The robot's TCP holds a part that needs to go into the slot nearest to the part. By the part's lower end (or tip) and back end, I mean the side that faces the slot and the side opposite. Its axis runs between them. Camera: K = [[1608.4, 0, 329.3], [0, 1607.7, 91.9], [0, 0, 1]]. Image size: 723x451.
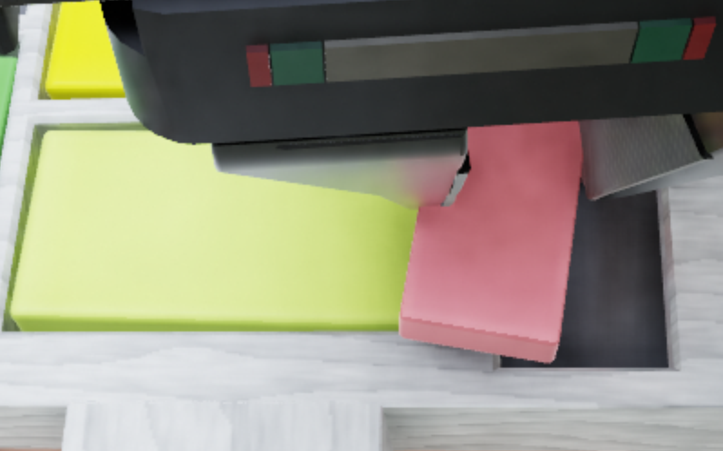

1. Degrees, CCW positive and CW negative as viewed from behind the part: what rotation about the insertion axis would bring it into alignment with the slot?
8°

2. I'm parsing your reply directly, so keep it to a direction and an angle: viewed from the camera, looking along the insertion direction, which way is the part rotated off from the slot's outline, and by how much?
clockwise 8°

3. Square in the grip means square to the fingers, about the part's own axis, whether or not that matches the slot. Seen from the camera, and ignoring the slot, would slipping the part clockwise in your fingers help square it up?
No

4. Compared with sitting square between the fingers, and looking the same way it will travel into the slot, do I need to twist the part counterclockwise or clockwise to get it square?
counterclockwise

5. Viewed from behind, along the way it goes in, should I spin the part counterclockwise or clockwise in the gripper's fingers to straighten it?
counterclockwise

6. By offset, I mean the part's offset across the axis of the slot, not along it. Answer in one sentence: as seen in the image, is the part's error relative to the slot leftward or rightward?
Its error is leftward.

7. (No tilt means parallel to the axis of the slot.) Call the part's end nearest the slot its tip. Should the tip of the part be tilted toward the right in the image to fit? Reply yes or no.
yes

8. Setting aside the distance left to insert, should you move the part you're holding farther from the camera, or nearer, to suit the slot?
Farther

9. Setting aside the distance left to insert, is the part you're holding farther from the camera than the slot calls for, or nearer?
Nearer

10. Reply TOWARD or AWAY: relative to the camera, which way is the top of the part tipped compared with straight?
TOWARD
